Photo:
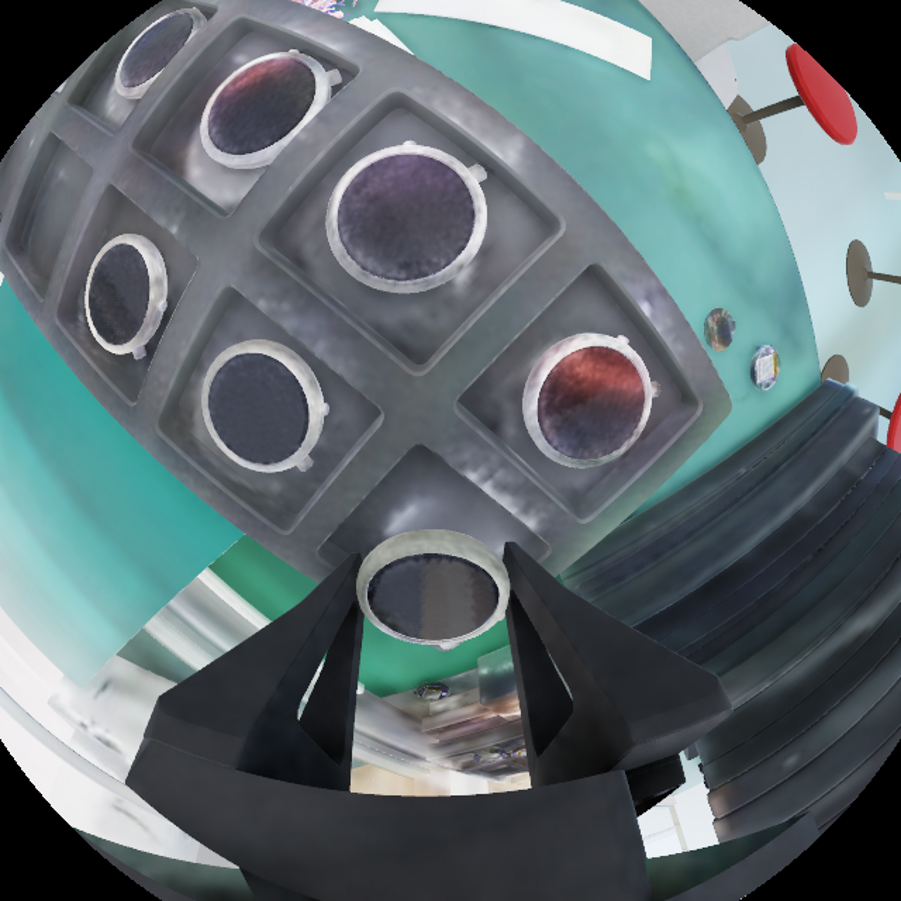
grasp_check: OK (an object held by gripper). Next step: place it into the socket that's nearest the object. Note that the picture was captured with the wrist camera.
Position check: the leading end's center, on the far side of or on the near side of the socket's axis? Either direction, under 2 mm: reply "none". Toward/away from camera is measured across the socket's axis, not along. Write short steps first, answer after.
Leading end at x=433, y=584, socket at x=432, y=556
Gap along the axis ≈ 19.4 mm
Pushed straight in, it lands at x=433, y=545
Its miss has a component of 11.1 px to the near side
Scale that way ≈ 2.18 px/mm
Offset = 11.1 / 2.18 = 5.1 mm
Answer: Near side
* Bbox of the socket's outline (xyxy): [311, 438, 555, 633]
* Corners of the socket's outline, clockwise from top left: x=418, y=438, x=555, y=549, x=443, y=633, x=311, y=555
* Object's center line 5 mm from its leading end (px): x=433, y=595
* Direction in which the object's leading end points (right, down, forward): [-0.03, -0.41, 0.91]
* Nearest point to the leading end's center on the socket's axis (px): x=432, y=595
